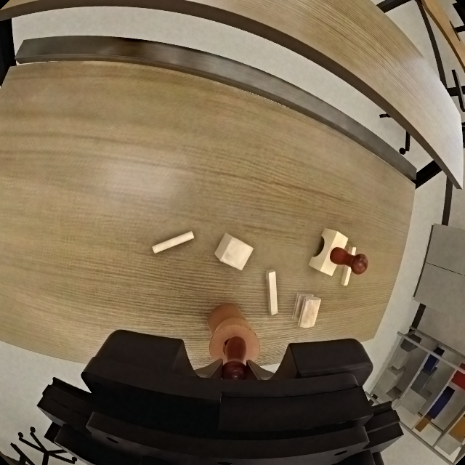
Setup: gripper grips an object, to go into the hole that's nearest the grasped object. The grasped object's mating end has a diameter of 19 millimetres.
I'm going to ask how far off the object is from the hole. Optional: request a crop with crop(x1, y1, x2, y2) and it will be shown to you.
crop(190, 290, 290, 390)
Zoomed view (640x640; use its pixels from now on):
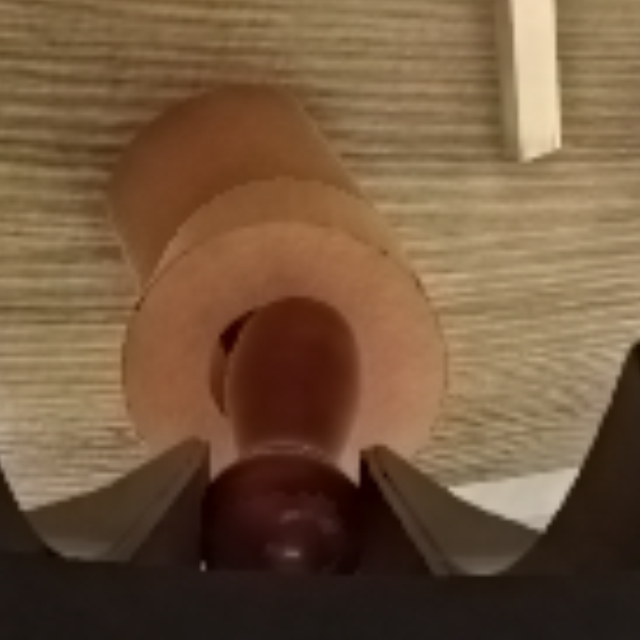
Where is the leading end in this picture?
(297, 349)
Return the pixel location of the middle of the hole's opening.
(284, 374)
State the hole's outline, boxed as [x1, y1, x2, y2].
[208, 303, 360, 443]
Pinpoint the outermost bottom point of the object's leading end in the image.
(297, 403)
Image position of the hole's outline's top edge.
(284, 303)
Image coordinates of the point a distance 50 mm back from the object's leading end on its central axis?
(288, 484)
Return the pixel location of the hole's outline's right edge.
(360, 373)
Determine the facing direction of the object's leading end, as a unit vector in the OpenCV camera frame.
[0.04, 0.17, 0.98]
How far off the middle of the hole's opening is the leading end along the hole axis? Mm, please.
Hard to tell when looking along the axis: about 0 to 7 mm. A side view would settle it.
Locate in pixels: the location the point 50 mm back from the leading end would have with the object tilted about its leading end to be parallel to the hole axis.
(300, 447)
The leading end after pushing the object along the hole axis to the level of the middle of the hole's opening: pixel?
(297, 347)
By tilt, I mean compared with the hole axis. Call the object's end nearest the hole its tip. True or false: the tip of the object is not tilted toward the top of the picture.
False
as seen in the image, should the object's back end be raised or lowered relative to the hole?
it should be raised.
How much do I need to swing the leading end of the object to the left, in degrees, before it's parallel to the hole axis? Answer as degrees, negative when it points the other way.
1
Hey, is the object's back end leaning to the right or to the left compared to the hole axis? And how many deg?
left, 1°
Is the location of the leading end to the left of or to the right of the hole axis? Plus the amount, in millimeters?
right, 2.0 mm
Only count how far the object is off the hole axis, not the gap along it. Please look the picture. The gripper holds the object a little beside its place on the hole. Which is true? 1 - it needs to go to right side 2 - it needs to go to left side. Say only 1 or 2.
2
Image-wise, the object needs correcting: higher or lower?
Lower
